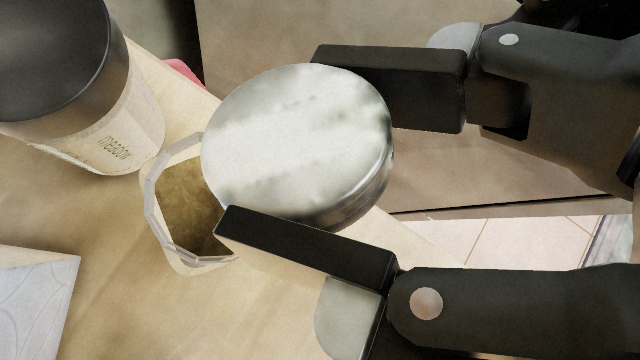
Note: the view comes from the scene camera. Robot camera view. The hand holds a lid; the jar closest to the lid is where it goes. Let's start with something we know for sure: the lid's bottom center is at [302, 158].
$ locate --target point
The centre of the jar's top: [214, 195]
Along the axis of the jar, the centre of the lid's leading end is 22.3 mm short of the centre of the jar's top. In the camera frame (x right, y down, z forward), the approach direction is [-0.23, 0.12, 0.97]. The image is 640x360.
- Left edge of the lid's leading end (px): [215, 173]
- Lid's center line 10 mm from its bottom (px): [293, 133]
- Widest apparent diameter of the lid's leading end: 182 px
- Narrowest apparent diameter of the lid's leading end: 146 px
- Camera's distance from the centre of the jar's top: 11.9 cm
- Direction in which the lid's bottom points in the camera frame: [0.16, 0.51, 0.84]
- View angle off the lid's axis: 36 deg
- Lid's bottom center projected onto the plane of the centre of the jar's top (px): [288, 171]
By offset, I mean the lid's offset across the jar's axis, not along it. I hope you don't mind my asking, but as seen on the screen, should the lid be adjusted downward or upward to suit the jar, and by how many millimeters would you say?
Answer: Downward, 8 mm
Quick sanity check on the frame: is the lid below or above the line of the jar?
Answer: Above
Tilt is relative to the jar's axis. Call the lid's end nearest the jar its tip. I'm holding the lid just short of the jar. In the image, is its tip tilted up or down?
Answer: Down
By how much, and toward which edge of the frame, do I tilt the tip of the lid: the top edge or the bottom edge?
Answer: 24° toward the top edge
